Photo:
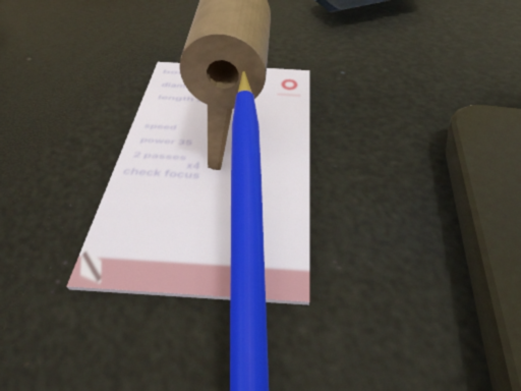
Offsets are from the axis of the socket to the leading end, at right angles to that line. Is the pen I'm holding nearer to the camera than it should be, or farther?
It's nearer than it should be.

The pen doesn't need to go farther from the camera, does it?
Yes, it does.

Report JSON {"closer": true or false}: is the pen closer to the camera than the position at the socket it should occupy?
{"closer": true}

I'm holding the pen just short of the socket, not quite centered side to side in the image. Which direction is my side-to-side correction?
Leftward.

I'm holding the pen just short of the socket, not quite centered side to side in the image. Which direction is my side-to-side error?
Rightward.

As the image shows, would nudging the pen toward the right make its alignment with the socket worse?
Yes

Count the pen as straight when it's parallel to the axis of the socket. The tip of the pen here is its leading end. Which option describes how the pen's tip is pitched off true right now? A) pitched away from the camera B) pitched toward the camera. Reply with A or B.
B

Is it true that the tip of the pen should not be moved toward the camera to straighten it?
Yes

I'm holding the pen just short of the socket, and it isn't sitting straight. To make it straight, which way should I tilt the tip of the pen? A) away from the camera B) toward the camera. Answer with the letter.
A

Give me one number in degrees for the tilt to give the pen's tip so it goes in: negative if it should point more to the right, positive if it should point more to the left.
-7°

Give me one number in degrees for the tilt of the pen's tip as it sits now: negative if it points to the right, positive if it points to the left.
+7°
